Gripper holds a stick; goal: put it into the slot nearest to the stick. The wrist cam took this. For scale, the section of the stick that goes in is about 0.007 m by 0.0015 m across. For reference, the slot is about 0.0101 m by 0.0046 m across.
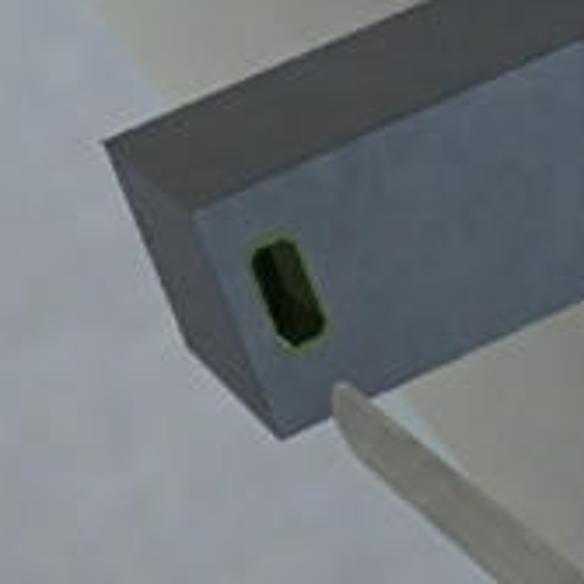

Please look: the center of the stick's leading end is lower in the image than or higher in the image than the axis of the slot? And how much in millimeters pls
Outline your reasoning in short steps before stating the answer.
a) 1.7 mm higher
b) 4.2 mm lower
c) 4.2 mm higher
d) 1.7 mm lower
Leading end at (342, 412), slot at (288, 293)
Gap along the axis ≈ 24.5 mm
Pushed straight in, it lands at (262, 340)
Its miss has a component of 44.5 px down in the image
Scale that way ≈ 10.54 px/mm
Offset = 44.5 / 10.54 = 4.2 mm
Answer: b
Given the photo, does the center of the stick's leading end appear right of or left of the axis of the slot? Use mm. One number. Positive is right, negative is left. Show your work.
Leading end at (342, 412), slot at (288, 293)
Gap along the axis ≈ 24.5 mm
Pushed straight in, it lands at (262, 340)
Its miss has a component of 27.2 px left
Scale that way ≈ 10.48 px/mm
Offset = 27.2 / 10.48 = 2.6 mm
Answer: -2.6
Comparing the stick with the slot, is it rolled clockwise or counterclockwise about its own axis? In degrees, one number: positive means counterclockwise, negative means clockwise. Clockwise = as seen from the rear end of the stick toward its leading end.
-4
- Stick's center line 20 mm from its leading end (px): (424, 481)
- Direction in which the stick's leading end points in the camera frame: [-0.36, -0.32, 0.88]
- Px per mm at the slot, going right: 10.5
